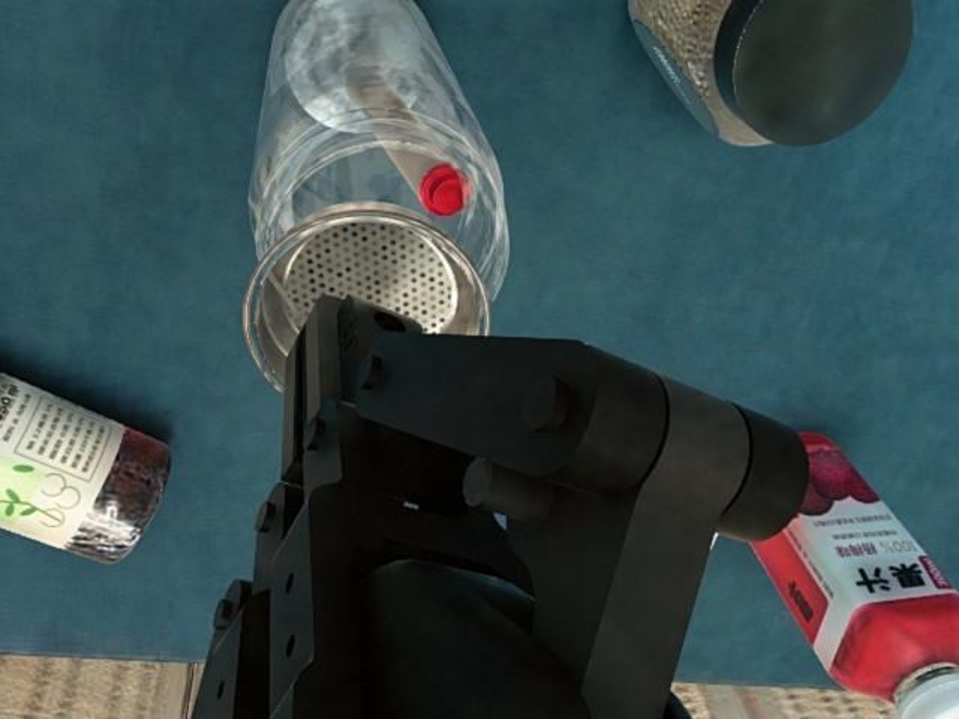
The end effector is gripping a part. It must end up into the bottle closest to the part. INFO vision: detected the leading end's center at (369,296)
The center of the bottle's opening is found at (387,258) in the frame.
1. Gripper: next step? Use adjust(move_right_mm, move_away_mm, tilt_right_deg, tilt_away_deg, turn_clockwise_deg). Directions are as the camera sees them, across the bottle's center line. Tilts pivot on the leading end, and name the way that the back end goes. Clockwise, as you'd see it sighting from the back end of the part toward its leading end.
adjust(5.2, -0.5, 3, 2, 0)
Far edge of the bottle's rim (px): (399,352)
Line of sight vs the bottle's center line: 27 deg
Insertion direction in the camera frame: [-0.16, -0.55, 0.82]
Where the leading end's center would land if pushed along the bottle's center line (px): (365,263)
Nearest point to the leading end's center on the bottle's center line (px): (392,291)
